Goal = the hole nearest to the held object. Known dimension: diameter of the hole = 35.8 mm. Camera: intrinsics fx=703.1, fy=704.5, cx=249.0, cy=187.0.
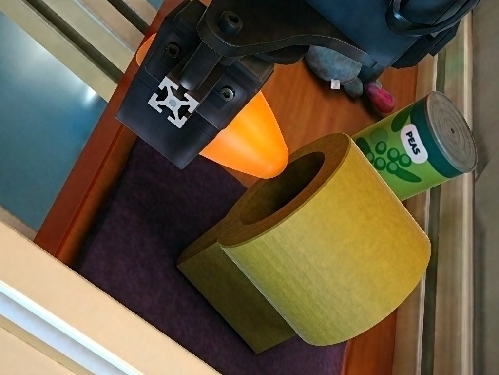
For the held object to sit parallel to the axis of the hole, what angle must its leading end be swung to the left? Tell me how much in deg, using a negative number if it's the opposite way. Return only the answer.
+8

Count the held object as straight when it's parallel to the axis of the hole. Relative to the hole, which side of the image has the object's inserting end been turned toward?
Right

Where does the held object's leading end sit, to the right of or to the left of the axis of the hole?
right
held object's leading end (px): [282, 170]
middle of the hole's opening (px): [281, 187]
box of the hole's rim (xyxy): [239, 151, 324, 224]
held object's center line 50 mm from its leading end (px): [166, 64]
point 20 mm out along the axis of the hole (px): [243, 141]
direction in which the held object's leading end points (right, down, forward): [0.73, 0.65, 0.22]
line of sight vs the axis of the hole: 74 deg
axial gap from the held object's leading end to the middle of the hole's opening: 4.8 mm
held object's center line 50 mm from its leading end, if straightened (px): [182, 49]
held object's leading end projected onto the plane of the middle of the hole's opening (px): [291, 181]
